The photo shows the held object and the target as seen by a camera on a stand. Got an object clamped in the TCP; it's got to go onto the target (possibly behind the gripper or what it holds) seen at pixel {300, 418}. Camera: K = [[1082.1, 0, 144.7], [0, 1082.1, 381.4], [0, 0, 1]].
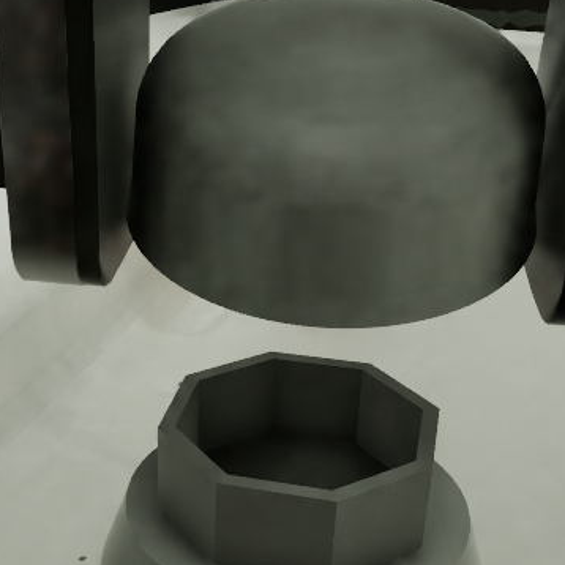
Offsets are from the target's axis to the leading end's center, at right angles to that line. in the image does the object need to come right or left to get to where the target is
left
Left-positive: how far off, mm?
-1.0 mm
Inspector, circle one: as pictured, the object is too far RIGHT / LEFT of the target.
Right
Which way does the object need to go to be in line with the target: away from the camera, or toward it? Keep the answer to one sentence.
It needs to go away from the camera.
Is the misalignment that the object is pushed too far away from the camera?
No
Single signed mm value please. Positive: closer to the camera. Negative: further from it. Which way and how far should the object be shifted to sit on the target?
-1.5
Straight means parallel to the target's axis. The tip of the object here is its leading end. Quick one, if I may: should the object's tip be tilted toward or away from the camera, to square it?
Toward
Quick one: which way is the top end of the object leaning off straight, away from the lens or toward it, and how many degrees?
Toward the lens, 12°
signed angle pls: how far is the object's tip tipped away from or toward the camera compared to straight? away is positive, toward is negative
+12°
